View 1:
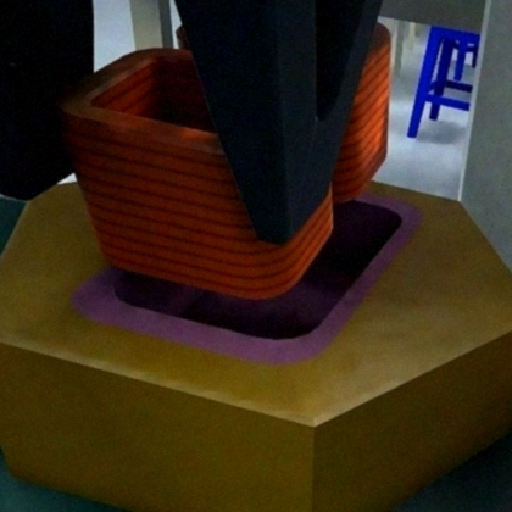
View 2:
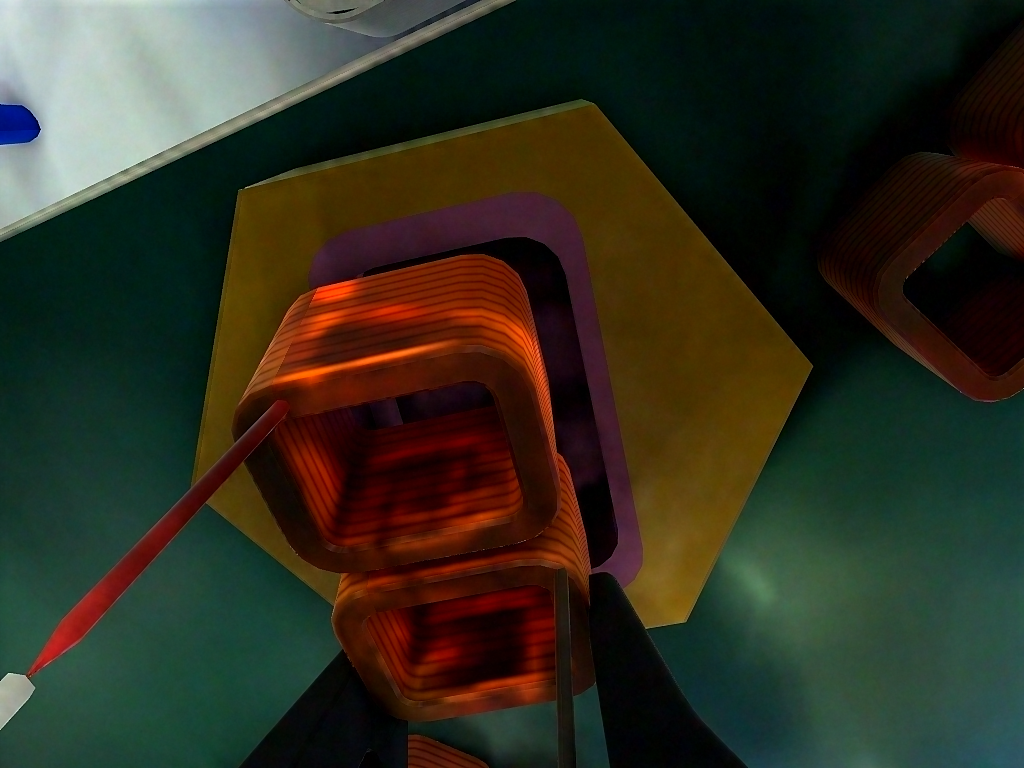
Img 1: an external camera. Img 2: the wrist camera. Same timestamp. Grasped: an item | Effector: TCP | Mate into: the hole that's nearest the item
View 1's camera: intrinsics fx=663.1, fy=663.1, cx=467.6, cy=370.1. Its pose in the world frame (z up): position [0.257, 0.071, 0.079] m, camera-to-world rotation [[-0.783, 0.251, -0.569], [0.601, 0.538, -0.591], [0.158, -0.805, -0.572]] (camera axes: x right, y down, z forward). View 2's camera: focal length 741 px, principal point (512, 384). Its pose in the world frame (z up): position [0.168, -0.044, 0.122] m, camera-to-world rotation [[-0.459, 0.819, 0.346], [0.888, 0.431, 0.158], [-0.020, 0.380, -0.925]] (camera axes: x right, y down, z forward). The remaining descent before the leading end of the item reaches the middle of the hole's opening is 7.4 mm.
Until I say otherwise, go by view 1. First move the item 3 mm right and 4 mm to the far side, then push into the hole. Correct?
Not yet. That move goes the wrong way. Swing the item's tail end 4 deg right and 9 deg to the far side, pivoting on its leading end. Shift the item 3 mm right and 4 mm to the near side. Then slide it straight in.
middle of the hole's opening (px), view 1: (279, 246)
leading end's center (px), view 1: (262, 195)
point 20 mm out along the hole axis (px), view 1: (279, 128)
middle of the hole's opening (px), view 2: (487, 432)
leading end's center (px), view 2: (450, 446)
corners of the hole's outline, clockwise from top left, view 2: (327, 278), (555, 226), (625, 565), (433, 599)
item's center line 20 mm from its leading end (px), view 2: (441, 553)
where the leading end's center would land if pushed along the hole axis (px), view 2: (455, 422)
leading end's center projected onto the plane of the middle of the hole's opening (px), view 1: (263, 235)

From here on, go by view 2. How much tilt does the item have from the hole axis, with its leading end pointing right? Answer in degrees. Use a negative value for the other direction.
-4

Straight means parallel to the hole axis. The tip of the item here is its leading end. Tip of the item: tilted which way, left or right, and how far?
4° to the left

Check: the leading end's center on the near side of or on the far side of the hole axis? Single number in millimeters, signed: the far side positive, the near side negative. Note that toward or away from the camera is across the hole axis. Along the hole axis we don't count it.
-1

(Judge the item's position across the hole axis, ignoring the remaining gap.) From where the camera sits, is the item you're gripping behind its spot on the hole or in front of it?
In front
